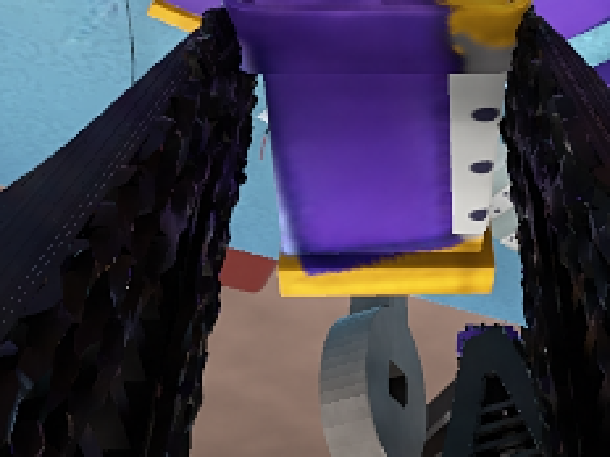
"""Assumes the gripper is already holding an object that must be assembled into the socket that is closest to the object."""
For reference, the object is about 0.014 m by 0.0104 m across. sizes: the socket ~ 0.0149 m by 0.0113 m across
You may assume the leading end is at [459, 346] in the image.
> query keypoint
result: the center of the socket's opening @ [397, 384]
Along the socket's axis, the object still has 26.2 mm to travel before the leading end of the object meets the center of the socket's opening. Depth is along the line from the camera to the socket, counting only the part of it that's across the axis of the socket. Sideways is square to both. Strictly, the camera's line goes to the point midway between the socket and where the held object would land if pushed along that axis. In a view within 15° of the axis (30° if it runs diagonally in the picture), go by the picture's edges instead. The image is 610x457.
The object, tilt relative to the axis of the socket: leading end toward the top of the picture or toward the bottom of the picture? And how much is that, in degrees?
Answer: up, 13°

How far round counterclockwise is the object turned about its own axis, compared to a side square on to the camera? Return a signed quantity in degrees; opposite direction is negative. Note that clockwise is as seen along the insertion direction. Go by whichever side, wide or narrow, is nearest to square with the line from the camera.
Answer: -19

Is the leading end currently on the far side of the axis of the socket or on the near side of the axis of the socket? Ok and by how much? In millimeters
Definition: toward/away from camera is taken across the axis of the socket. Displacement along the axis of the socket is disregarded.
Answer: Can't tell exactly from this view: probably between 1 mm to the far side and 11 mm to the far side. I'd look again from closer, or from another side.

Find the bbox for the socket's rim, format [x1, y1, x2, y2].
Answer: [388, 358, 406, 410]

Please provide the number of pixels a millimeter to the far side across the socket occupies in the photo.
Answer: 1.2

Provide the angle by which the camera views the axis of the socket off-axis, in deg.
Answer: 65°

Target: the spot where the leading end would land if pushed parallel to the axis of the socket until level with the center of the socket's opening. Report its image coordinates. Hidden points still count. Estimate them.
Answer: [398, 362]
